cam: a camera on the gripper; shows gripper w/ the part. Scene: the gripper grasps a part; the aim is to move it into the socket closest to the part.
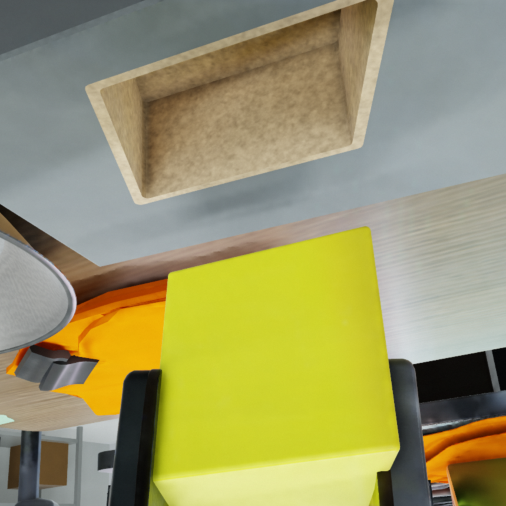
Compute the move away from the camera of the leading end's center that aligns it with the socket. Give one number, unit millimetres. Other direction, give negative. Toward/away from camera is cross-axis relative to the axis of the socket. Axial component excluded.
-27.7
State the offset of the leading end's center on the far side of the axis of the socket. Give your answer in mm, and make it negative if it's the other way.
27.7
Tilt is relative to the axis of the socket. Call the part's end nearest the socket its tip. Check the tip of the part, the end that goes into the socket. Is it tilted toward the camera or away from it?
Away from it
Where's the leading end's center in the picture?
(264, 292)
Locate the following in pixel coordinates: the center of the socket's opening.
(236, 119)
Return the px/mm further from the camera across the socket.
3.7
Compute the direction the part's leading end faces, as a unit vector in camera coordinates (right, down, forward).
[0.00, -0.83, 0.55]
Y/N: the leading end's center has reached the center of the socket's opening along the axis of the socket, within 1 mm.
No
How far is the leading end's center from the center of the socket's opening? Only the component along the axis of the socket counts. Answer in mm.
21.0 mm
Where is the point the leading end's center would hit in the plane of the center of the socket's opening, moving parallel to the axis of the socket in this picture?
(257, 200)
